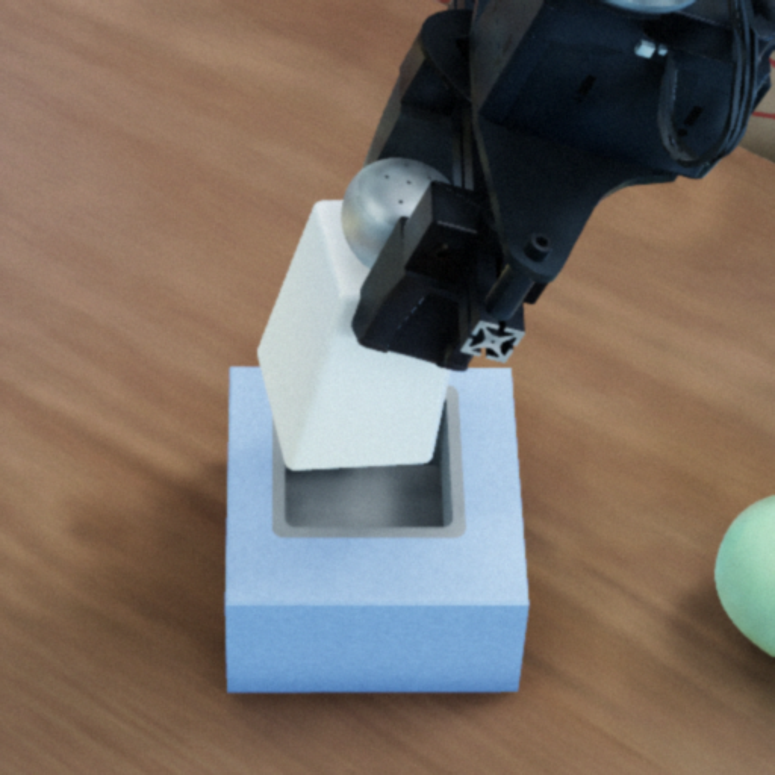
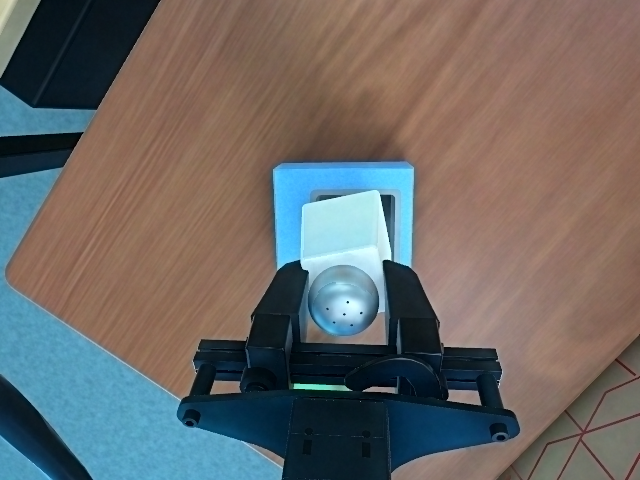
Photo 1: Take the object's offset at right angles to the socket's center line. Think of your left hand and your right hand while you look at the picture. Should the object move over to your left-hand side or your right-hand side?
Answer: It should move over to the right-hand side.

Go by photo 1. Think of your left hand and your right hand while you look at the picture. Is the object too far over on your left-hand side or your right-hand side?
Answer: It's too far over on the left-hand side.

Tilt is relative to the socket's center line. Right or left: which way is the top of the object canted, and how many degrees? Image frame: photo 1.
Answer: Right, 10 degrees

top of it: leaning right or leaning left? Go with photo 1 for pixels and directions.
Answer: right

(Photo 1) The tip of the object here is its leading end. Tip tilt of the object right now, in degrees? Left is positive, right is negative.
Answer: +10°

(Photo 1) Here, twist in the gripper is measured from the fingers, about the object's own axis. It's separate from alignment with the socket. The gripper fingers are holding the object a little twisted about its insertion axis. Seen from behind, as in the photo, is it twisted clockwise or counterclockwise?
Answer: Counterclockwise

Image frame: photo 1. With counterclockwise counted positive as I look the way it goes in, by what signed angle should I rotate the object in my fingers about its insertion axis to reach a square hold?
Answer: -12°

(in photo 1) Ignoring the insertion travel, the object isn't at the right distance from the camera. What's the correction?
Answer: Move it farther from the camera.

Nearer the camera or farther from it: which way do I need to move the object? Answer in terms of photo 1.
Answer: Farther from it.

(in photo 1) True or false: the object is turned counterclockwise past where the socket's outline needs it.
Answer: True

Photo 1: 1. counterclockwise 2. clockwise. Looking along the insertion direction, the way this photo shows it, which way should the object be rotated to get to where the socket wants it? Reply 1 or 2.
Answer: 2
